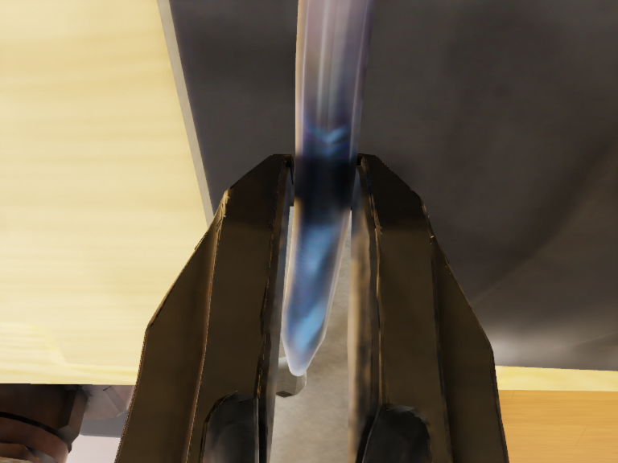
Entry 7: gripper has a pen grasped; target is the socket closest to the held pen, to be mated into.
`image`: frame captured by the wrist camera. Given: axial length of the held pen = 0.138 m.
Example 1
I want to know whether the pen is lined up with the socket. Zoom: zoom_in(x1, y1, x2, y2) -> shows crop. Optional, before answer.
zoom_in(230, 300, 360, 430)
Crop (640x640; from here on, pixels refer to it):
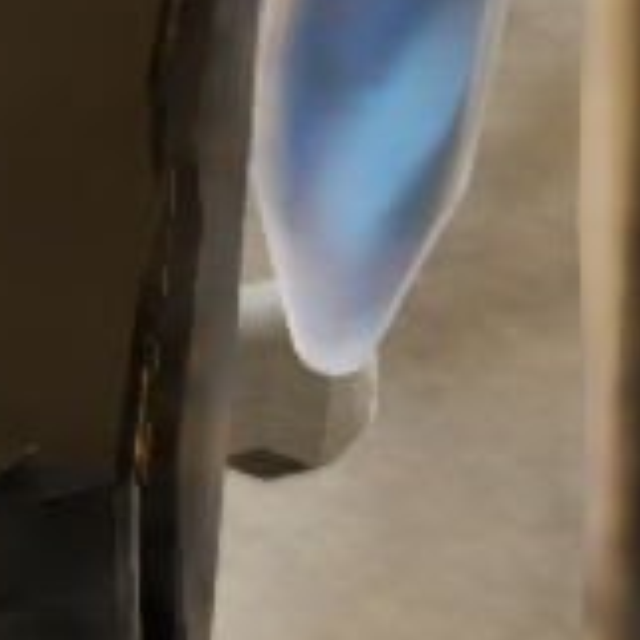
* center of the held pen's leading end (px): (334, 339)
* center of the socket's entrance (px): (271, 378)
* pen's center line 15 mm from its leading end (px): (349, 195)
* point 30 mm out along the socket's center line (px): (296, 81)
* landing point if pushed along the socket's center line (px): (330, 376)
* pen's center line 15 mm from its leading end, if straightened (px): (351, 196)
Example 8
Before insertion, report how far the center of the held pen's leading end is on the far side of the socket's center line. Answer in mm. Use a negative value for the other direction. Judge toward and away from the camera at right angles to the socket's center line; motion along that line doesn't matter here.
0
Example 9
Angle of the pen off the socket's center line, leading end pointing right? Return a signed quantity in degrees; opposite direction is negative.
0
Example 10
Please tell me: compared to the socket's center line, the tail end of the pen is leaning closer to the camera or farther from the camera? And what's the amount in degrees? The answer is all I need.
0°
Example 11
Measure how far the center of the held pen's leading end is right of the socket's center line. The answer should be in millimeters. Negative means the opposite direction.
3
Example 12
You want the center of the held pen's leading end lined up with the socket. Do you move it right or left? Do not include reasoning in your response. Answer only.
left
